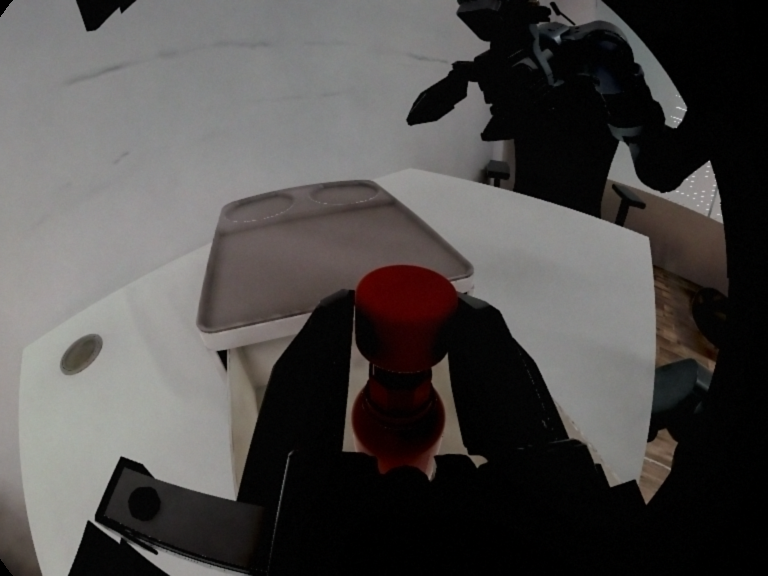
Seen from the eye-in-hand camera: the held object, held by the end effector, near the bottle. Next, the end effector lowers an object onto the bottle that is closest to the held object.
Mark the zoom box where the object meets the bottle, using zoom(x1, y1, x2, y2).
zoom(290, 240, 510, 460)
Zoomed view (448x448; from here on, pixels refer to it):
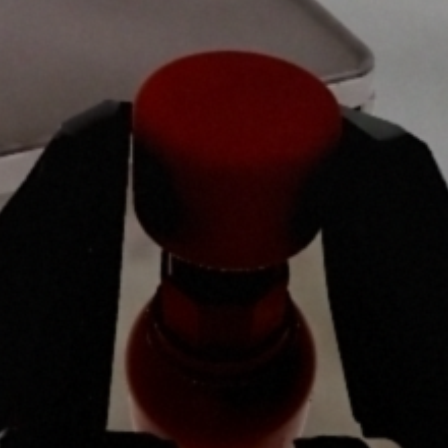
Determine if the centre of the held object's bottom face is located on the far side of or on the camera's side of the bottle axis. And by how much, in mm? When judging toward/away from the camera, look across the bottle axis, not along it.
camera's side, 5.5 mm
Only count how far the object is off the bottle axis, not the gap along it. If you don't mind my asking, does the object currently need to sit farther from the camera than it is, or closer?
farther
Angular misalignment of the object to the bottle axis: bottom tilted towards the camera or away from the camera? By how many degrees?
towards, 2 degrees
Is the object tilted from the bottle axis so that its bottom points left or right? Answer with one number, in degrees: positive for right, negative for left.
-3
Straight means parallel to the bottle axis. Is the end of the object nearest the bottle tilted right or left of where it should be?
left
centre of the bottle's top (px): [225, 254]
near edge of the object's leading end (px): [226, 272]
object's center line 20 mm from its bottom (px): [239, 95]
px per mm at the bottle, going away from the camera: 4.0
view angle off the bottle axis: 41 degrees
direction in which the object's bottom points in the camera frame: [-0.04, 0.84, 0.54]
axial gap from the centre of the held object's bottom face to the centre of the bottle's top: 19.0 mm
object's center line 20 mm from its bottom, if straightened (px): [232, 98]
